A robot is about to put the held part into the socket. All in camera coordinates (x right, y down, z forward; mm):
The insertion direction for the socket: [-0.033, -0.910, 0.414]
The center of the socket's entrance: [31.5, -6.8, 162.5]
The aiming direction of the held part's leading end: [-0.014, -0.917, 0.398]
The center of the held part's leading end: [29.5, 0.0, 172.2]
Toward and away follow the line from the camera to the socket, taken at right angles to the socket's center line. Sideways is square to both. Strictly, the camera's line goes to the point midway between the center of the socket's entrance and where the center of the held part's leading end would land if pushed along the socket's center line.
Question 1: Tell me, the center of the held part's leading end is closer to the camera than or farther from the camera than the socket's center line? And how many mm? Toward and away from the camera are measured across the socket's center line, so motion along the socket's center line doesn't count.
farther, 11.0 mm
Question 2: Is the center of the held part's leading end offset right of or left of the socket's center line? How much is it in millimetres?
left, 4.5 mm
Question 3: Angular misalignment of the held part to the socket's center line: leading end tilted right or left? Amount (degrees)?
right, 1 deg
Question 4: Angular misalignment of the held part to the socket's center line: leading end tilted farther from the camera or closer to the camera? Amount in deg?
closer, 1 deg
